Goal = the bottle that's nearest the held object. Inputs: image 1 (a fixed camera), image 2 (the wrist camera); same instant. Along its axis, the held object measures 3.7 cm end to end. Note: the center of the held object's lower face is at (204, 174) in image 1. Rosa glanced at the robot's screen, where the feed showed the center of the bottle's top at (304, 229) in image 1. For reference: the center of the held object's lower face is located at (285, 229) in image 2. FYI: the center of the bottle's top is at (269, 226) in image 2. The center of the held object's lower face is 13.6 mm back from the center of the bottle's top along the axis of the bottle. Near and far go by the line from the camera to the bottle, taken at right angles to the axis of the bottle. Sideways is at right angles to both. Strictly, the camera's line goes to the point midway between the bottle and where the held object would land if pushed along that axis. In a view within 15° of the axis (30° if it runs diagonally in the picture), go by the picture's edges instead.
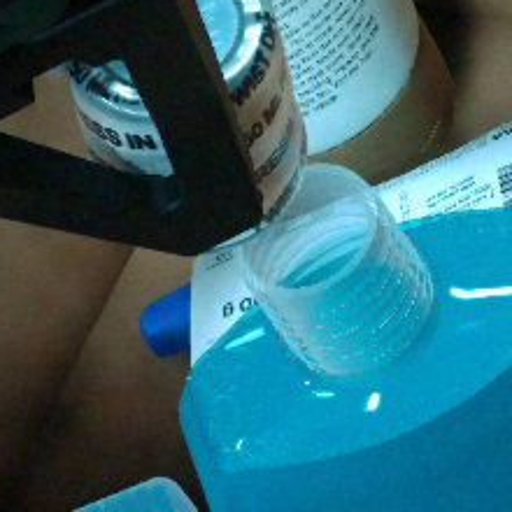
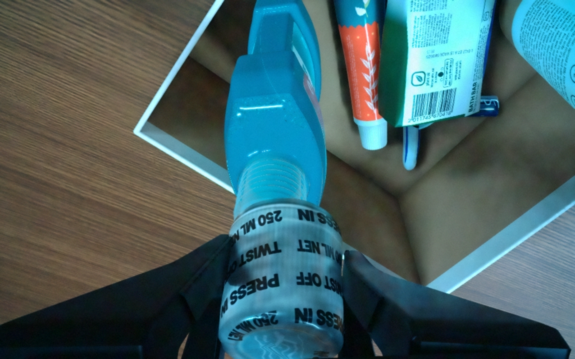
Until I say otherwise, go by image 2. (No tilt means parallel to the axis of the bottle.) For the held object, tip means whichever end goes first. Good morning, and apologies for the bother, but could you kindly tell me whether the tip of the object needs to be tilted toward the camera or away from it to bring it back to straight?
Away
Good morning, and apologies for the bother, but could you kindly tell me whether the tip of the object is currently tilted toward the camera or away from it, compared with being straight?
Toward
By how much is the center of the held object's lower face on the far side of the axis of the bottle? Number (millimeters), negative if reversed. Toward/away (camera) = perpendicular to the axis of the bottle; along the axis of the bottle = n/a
-11
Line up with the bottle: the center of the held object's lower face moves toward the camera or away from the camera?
away
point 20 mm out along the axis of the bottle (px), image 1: (257, 161)
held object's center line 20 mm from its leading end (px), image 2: (283, 289)
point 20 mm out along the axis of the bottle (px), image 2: (264, 269)
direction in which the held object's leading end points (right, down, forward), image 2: [0.03, -0.74, 0.67]
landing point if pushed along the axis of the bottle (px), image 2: (287, 202)
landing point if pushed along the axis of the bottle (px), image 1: (236, 220)
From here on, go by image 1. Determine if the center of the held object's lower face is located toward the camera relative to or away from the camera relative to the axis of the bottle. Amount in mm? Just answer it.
away, 9 mm
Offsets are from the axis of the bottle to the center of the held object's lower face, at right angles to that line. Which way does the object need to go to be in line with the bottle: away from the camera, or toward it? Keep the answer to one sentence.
It needs to go toward the camera.
